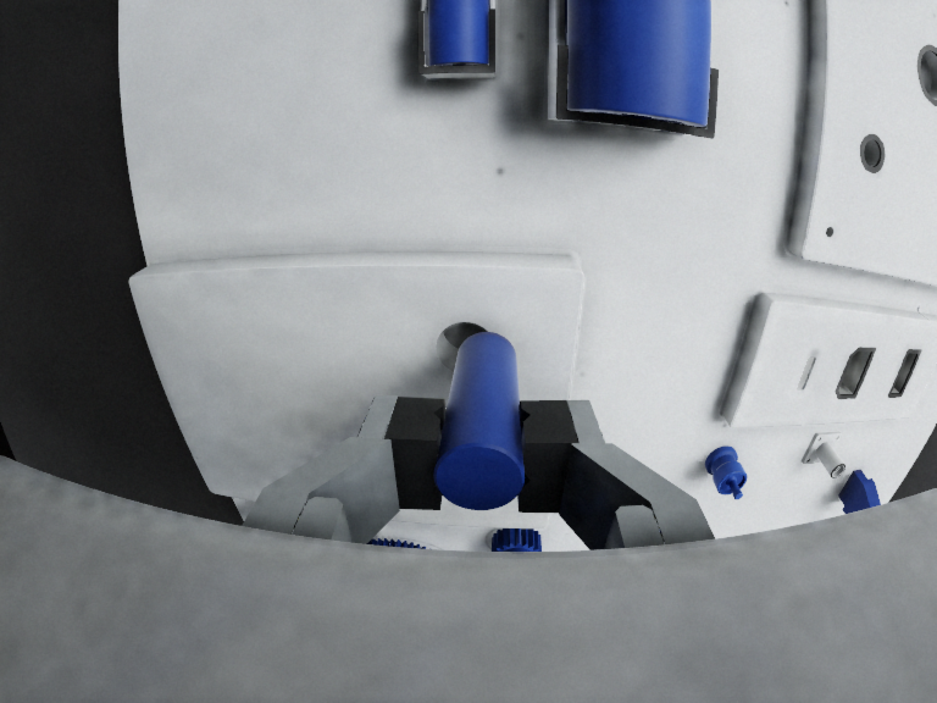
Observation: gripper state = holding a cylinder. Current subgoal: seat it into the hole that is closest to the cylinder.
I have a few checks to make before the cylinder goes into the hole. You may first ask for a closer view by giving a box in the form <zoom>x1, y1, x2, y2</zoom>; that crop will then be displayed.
<zoom>330, 260, 620, 550</zoom>
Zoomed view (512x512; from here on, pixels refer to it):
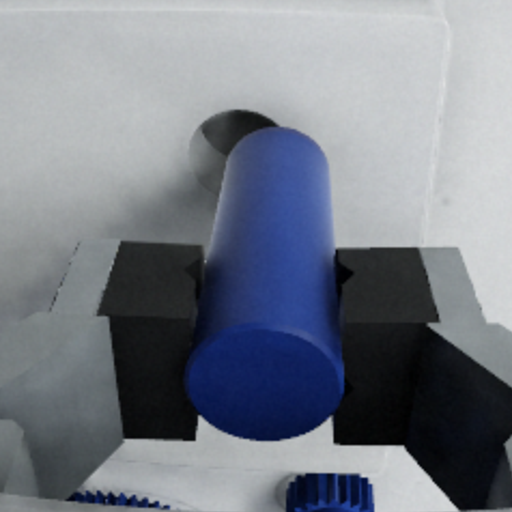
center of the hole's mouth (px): (240, 157)
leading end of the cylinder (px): (277, 173)
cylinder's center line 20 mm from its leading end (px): (273, 239)
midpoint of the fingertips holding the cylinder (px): (269, 285)
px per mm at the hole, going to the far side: 5.4
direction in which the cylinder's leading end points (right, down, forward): [0.06, -0.42, 0.90]
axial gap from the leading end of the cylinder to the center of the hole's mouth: 4.5 mm
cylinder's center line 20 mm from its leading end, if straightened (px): (272, 249)
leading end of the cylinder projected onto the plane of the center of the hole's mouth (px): (278, 159)

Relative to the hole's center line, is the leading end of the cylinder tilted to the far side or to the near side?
far side
